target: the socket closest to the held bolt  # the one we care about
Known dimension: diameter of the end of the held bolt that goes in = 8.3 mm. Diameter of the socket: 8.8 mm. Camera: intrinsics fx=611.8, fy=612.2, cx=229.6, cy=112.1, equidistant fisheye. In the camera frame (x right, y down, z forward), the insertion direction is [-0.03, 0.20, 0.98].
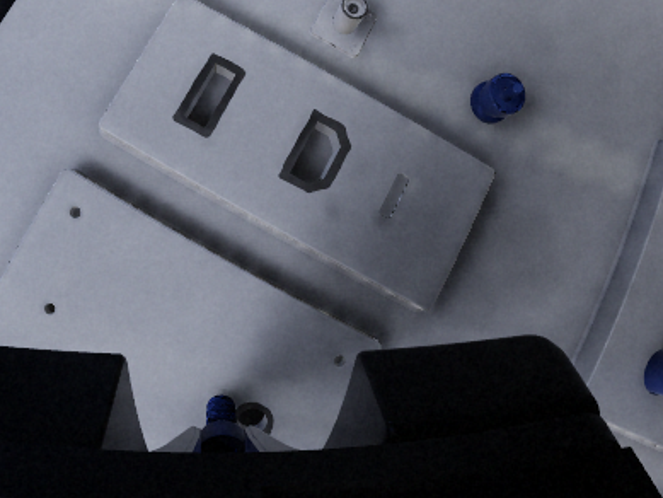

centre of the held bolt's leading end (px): (220, 406)
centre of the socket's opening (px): (252, 422)
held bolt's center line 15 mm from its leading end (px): (221, 430)
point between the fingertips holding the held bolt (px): (219, 438)
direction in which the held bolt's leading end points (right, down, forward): [-0.03, -0.01, 1.00]
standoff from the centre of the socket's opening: 1 mm
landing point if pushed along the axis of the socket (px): (220, 404)
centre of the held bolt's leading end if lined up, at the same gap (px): (252, 423)
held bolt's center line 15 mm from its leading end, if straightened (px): (221, 420)

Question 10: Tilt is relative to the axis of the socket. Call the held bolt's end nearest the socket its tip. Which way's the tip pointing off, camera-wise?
Toward the camera.

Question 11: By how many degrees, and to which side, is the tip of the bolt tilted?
2° to the right

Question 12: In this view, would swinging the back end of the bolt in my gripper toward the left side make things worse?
Yes

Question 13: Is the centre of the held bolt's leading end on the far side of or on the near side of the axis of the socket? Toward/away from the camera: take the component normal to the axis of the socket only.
near side

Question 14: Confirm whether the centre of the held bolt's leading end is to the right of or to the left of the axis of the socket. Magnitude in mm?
8 mm left

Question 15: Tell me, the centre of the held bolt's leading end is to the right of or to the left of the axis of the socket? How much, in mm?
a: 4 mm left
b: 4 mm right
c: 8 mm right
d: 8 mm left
d
